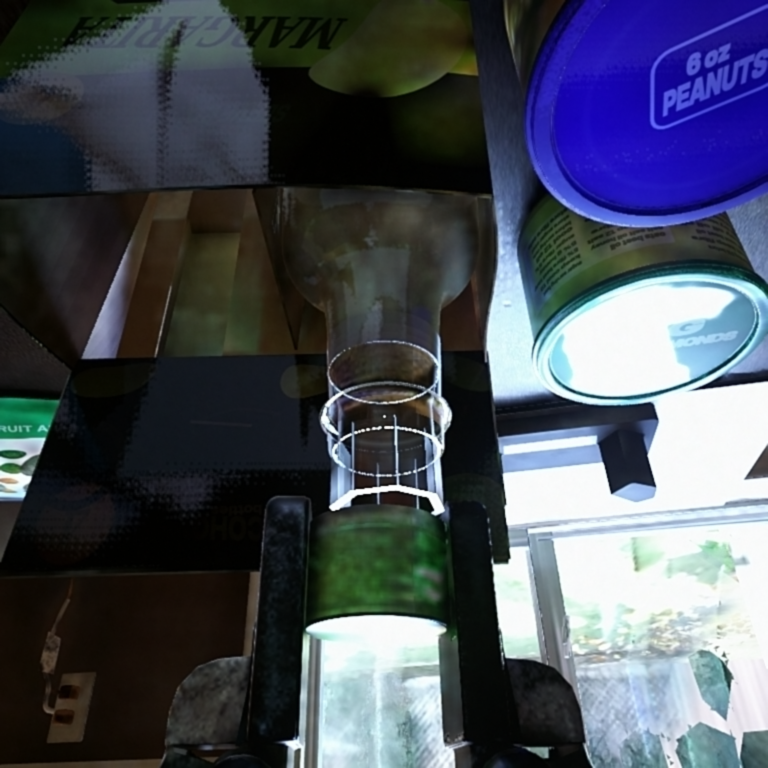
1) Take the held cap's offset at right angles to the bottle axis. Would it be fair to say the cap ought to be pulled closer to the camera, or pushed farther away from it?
pulled

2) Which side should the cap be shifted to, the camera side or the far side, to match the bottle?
The camera side, 5 mm.

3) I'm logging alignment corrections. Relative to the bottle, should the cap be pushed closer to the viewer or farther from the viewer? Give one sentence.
It should be pushed closer to the viewer.

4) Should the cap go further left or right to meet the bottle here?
right
